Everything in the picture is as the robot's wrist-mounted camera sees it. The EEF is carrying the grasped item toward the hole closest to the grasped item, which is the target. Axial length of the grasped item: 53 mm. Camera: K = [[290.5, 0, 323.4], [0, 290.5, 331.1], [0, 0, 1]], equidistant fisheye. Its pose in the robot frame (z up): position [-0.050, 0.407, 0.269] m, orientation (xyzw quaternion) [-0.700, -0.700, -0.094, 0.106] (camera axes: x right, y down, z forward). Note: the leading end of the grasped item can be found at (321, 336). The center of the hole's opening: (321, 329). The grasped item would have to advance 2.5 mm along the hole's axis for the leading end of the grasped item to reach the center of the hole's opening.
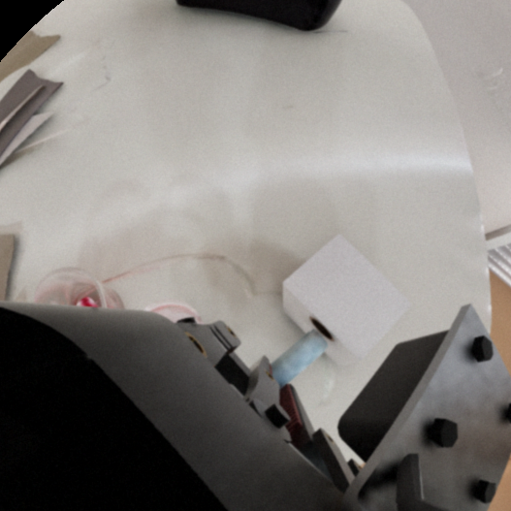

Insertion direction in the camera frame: [0.69, -0.69, 0.21]
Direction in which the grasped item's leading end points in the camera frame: [0.75, -0.65, 0.15]
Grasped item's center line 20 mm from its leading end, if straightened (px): (298, 359)
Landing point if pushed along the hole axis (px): (324, 334)
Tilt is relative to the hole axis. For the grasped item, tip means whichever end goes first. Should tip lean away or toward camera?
away
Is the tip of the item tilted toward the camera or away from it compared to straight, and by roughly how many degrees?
Toward the camera, 3.4°
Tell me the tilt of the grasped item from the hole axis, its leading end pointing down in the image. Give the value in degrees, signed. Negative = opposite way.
3.7
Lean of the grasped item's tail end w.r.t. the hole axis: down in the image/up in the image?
Up
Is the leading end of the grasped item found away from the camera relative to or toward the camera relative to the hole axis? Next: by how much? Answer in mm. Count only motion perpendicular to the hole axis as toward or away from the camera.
Unclear from this view: probably between 1.0 mm away and 14.0 mm away. A closer look or another angle would help.
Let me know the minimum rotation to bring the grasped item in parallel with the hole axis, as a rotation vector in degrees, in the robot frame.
[-3, -3, 3]
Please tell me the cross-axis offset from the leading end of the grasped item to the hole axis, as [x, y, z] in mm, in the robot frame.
[-3.0, -2.9, 4.1]
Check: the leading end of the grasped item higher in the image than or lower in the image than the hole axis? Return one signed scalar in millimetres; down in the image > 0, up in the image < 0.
3.3
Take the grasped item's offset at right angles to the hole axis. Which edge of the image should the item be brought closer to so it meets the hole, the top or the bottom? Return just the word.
top
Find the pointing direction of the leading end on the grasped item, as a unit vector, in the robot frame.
[-0.65, 0.76, 0.07]
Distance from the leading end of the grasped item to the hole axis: 5.9 mm
